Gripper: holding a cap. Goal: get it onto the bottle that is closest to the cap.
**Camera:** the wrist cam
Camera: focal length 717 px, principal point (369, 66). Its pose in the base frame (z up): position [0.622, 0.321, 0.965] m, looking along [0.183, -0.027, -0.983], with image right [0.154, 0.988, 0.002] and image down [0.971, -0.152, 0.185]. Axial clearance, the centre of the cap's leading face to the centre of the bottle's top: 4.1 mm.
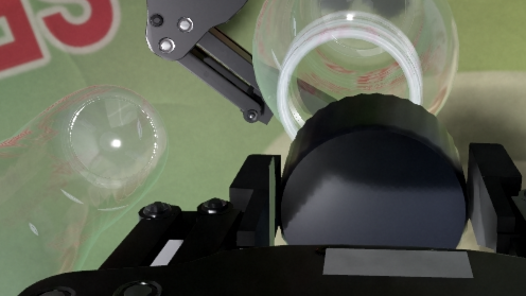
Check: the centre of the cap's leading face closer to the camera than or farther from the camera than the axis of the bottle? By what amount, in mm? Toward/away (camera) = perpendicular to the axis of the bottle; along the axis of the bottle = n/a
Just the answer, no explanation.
16.6 mm farther
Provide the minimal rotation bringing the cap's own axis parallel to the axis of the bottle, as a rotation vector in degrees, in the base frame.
[-2, -8, 0]
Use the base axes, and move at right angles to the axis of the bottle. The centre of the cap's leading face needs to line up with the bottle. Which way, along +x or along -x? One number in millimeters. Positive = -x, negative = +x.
17.4
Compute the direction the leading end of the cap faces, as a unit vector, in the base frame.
[-0.14, 0.03, -0.99]
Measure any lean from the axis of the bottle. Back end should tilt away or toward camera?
toward
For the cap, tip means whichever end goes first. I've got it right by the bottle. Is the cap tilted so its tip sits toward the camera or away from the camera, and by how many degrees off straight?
Tip toward the camera, 8.3°
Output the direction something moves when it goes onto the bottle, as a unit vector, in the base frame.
[0.00, 0.00, -1.00]
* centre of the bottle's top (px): (349, 99)
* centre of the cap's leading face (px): (373, 174)
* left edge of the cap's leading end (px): (285, 171)
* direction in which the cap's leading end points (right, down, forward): [0.01, -0.32, 0.95]
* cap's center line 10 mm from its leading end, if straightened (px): (373, 190)
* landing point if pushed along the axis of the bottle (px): (373, 169)
